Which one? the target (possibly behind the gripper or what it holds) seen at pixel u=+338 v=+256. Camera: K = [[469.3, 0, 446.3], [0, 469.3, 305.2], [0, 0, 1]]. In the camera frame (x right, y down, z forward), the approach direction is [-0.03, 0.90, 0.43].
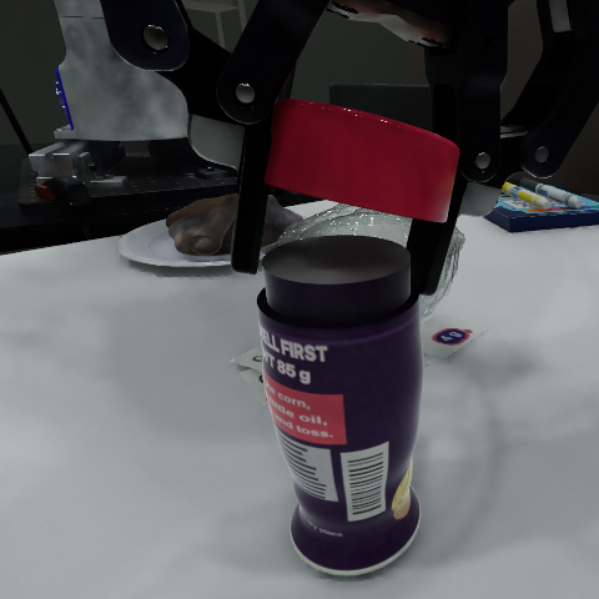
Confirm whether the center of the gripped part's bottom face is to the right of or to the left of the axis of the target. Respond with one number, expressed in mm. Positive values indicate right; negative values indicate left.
6.4
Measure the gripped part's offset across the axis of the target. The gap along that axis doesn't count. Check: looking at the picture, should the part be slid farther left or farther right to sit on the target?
Farther left
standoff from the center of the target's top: 15.6 mm
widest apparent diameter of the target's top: 149 px
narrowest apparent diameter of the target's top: 49 px
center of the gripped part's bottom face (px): [358, 202]
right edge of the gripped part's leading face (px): [444, 221]
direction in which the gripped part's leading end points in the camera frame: [-0.22, 0.95, 0.21]
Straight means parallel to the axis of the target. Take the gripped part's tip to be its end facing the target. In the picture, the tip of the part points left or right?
left
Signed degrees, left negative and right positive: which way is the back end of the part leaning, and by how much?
+13°
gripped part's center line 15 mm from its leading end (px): [367, 147]
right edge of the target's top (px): [410, 253]
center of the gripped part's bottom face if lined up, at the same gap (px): [334, 202]
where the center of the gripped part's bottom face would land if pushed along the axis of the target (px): [360, 255]
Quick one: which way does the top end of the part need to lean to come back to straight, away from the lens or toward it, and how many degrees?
Toward the lens, 10°
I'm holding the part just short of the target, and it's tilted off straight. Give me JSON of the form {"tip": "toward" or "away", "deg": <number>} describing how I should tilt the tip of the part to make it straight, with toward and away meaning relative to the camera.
{"tip": "away", "deg": 10}
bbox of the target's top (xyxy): [262, 234, 410, 284]
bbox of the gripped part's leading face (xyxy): [261, 181, 445, 222]
